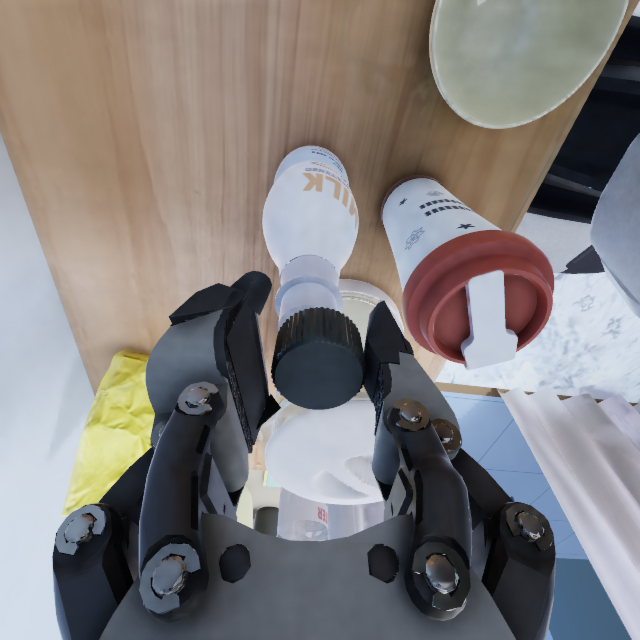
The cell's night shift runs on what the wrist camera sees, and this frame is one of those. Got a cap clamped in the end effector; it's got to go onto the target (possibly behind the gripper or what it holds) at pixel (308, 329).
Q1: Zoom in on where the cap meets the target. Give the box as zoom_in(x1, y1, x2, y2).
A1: zoom_in(250, 230, 440, 420)
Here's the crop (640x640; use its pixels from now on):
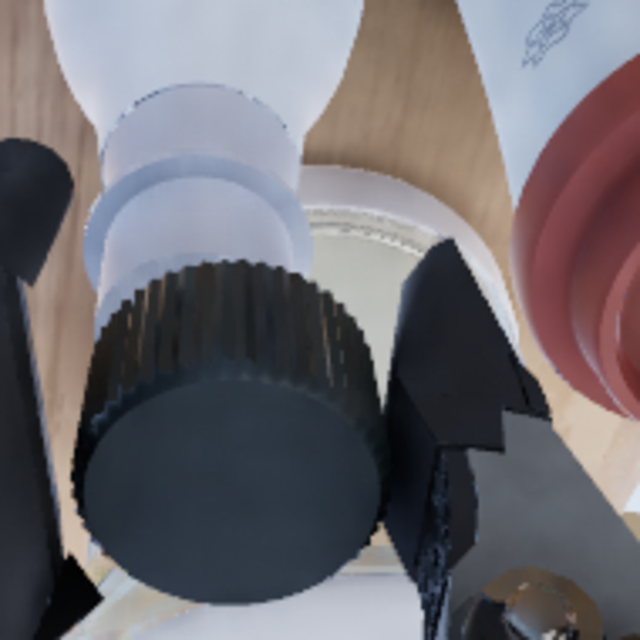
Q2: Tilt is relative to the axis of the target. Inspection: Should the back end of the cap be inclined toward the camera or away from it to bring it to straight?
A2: The back end should be inclined 5.6° away from the camera.
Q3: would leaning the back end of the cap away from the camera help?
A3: yes
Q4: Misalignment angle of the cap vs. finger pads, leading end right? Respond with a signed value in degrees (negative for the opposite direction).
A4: -0.1
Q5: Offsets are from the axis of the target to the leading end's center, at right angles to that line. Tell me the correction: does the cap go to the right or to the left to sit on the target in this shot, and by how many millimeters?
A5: To the left, 4.2 millimeters
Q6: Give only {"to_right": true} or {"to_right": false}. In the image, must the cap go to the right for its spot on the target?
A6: {"to_right": false}
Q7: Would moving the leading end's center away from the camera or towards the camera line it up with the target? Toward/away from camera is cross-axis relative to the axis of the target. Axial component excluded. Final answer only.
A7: away
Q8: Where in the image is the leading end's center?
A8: (231, 381)
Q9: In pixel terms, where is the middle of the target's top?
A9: (196, 336)
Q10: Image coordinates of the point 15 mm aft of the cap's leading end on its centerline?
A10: (231, 470)
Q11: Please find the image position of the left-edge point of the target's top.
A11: (93, 336)
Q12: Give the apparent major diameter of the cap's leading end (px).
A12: 284 px
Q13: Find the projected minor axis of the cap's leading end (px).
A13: 231 px
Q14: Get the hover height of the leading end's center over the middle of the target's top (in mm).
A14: 17.8 mm
